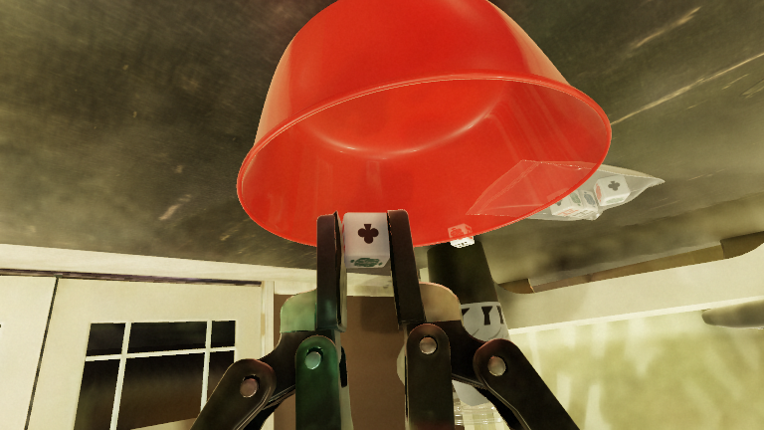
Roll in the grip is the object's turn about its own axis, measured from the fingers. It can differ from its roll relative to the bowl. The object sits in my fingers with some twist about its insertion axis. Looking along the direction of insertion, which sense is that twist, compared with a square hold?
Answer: Clockwise
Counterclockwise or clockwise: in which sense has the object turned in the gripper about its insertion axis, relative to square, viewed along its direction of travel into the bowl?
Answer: Clockwise
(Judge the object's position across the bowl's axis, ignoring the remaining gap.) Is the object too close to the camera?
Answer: No.
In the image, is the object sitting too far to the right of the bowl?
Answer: No
